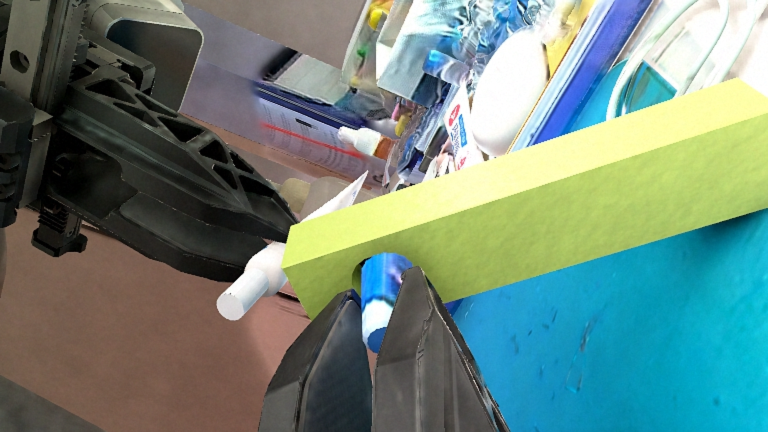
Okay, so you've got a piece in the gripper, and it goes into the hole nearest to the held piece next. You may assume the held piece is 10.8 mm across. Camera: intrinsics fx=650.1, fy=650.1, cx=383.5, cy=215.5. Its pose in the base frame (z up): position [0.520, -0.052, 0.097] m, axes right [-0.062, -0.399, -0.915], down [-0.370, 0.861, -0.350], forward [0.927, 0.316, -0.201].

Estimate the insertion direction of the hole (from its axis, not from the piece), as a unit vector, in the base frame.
[0.99, -0.15, 0.00]
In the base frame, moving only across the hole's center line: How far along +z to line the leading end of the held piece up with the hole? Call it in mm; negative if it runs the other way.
-0.9
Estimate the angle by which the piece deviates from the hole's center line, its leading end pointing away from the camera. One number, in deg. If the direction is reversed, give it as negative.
-5
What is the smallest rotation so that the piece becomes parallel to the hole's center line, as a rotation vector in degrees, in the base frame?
[0, 2, 5]
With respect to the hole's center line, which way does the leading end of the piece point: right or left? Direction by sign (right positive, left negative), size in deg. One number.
1
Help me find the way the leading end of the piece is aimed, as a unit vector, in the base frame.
[0.97, -0.24, 0.03]
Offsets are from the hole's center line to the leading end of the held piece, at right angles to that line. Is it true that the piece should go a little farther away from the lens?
Yes
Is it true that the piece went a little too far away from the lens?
No
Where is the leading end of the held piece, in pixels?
(388, 272)
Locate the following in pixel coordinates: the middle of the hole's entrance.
(380, 279)
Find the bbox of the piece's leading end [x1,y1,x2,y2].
[361, 251, 414, 292]
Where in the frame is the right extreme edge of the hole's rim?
(410, 279)
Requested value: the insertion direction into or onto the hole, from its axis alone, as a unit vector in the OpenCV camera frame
[0.00, -0.50, 0.87]
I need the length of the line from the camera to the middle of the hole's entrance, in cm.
14.0 cm
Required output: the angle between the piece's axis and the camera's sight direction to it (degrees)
40 deg
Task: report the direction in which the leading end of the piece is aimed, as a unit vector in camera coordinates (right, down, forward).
[0.01, -0.58, 0.82]
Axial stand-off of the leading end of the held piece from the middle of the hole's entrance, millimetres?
5.4 mm
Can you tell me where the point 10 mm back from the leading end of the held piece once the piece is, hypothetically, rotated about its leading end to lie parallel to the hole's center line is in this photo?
(388, 302)
